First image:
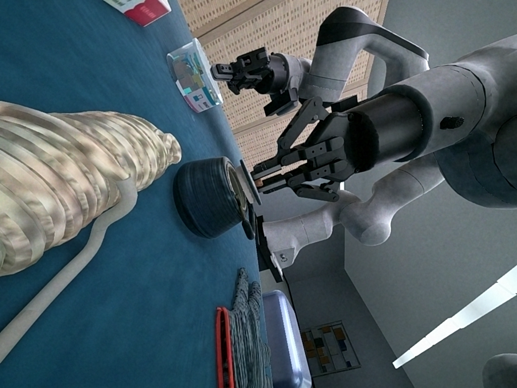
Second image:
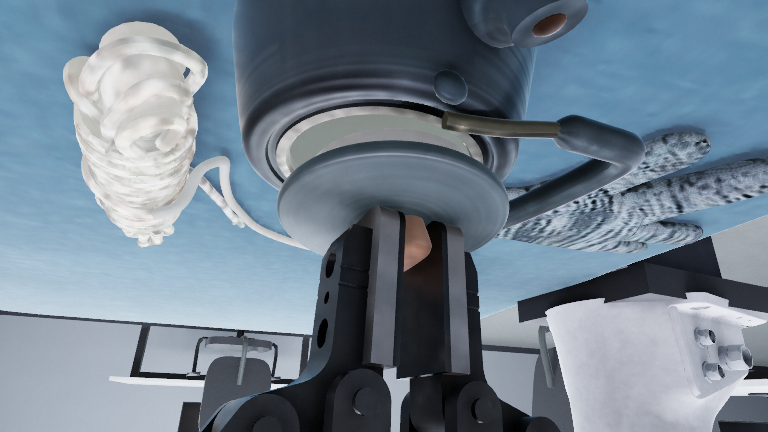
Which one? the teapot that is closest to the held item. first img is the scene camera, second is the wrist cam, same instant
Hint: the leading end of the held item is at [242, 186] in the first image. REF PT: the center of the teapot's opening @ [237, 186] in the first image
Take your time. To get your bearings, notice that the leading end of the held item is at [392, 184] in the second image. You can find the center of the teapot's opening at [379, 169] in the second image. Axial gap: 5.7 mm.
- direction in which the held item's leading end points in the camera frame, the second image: [0.01, -0.86, 0.50]
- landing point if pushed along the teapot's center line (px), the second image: [392, 166]
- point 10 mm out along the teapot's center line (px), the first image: [245, 184]
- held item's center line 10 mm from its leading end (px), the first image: [250, 182]
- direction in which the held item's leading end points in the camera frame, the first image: [-0.92, 0.40, 0.00]
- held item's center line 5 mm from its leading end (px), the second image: [392, 198]
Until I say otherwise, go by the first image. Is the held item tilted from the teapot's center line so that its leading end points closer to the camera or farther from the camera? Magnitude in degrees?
6° closer
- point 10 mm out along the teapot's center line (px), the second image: [378, 200]
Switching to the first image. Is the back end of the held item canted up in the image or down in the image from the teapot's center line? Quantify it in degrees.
4° up
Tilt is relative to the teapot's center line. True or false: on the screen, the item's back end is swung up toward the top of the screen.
True
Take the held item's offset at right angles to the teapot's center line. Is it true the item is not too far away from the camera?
No
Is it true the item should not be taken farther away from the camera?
Yes
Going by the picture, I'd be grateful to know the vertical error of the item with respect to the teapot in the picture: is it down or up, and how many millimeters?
Down, 1 mm
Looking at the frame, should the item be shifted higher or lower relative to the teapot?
Higher
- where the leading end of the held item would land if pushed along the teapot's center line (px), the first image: [238, 187]
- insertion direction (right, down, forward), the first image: [-0.94, 0.32, 0.09]
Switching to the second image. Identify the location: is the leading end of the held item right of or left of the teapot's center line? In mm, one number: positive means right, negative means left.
4
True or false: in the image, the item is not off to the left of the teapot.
True
